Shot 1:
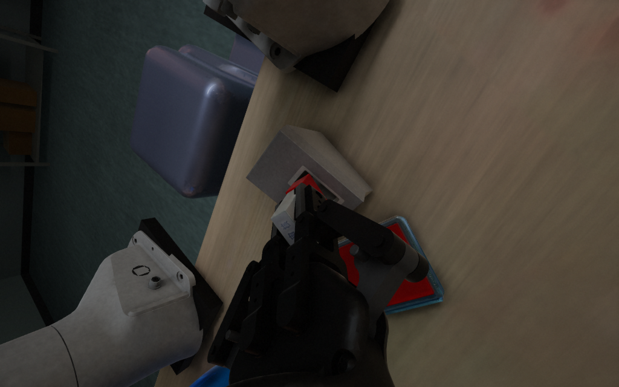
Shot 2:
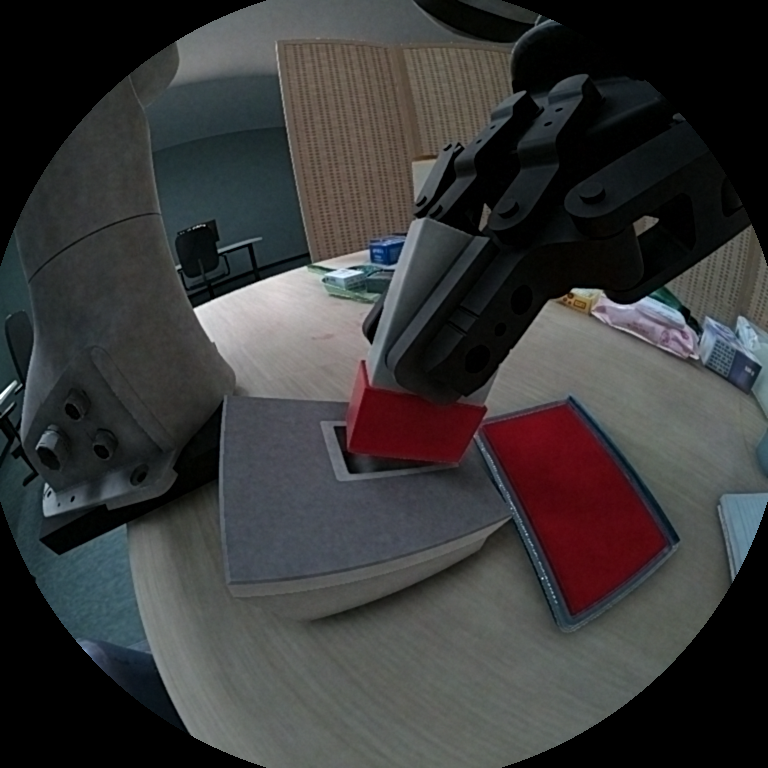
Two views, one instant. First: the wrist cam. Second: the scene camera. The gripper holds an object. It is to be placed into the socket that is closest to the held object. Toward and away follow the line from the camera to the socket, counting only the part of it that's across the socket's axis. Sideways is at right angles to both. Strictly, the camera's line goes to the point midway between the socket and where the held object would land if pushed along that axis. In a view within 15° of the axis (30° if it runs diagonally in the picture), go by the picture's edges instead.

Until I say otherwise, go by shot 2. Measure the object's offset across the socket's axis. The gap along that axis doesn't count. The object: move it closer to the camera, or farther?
Farther
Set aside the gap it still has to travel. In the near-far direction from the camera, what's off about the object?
It's too near the camera.
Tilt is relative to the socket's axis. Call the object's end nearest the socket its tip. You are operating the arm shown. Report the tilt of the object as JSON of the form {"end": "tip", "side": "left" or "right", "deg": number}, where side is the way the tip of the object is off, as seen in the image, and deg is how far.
{"end": "tip", "side": "right", "deg": 7}
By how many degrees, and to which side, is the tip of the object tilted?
7° to the right
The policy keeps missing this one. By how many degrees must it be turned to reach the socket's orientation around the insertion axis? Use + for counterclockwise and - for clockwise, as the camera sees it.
16°
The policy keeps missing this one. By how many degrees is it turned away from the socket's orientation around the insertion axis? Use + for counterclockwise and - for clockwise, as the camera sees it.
-16°
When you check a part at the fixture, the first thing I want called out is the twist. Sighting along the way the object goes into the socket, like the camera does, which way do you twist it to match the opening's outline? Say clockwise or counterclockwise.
counterclockwise
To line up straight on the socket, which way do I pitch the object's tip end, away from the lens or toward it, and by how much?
Away from the lens, 4°
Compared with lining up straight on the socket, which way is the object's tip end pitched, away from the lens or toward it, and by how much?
Toward the lens, 4°
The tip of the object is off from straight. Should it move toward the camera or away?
away
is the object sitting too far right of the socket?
yes
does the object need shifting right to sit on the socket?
no
